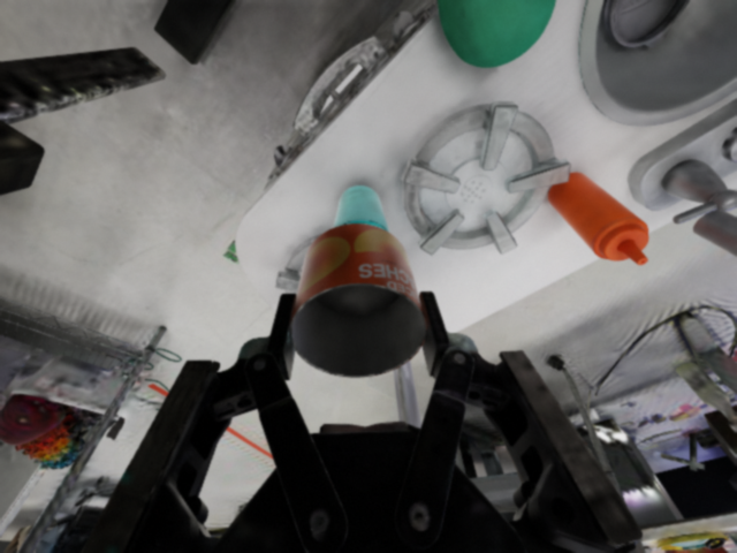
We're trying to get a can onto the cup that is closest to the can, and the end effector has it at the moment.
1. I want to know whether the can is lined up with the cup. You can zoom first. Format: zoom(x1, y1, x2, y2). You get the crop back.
zoom(240, 120, 490, 370)
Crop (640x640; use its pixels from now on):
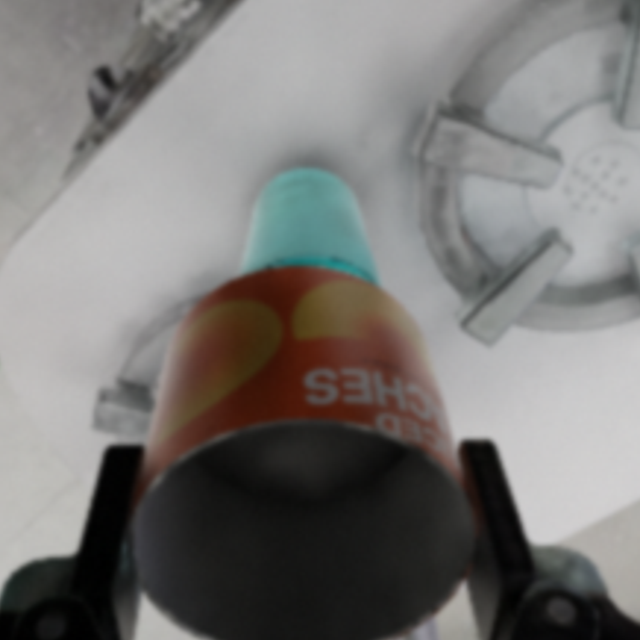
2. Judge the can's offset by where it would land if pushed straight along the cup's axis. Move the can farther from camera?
Yes
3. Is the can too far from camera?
No
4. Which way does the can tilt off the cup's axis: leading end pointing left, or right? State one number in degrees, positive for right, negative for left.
-1
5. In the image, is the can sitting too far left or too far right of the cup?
Left
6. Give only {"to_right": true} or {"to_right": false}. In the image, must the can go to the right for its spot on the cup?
{"to_right": true}
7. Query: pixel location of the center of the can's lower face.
(298, 383)
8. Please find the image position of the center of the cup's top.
(310, 328)
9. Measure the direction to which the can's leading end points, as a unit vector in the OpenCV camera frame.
[-0.05, -0.60, 0.80]
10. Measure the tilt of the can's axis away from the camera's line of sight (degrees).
36 degrees
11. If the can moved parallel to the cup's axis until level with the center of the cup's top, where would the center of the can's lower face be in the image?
(298, 291)
